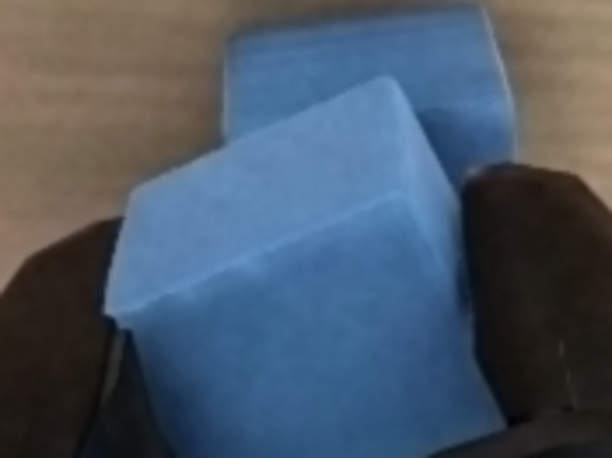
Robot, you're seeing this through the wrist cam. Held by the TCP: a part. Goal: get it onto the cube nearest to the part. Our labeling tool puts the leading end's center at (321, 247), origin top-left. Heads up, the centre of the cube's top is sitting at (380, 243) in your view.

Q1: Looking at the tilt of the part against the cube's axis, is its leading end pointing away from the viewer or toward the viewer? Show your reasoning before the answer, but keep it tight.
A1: If it were straight, the part would be seen about 30° from end-on
It's seen about 27° from end-on
Its back end leans 30 - 27 = 3° toward the viewer, so its leading end points away from the viewer
Answer: away
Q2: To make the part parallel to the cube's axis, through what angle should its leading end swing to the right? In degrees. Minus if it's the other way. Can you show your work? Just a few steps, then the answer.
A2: Leading end at (321, 247)
20 mm back along its center line: (317, 347)
If it were straight, that would be at (332, 356)
The difference has a component of 13.7 px to the left
At about 11.09 px/mm, that's 13.7 / 11.09 = 1.2 mm
Its back end leans asin(1.2 / 20) = 3° that way, so its leading end points to the right
Answer: -3
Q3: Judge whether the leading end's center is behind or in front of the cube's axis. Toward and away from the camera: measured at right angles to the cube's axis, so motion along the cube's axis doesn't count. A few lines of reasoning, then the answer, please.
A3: Leading end at (321, 247), cube at (380, 243)
Gap along the axis ≈ 3.4 mm
Pushed straight on, it lands at (319, 230)
Its miss has a component of 20.9 px toward the viewer
Scale that way ≈ 8.53 px/mm
Offset = 20.9 / 8.53 = 2.5 mm
Answer: in front
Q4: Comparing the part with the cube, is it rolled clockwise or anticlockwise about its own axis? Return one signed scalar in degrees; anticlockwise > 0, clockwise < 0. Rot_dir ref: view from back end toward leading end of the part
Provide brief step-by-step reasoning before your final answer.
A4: Across its leading end, its midline runs from (192, 304) to (454, 188)
Matched to the cube, that would run from (176, 259) to (467, 234)
So it's rolled about 21° anticlockwise
Answer: +21
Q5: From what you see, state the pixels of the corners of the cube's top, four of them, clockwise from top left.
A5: (220, 134), (515, 100), (531, 346), (254, 378)
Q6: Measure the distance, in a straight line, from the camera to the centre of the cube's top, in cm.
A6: 18.2 cm
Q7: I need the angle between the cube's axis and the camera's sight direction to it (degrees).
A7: 30 deg
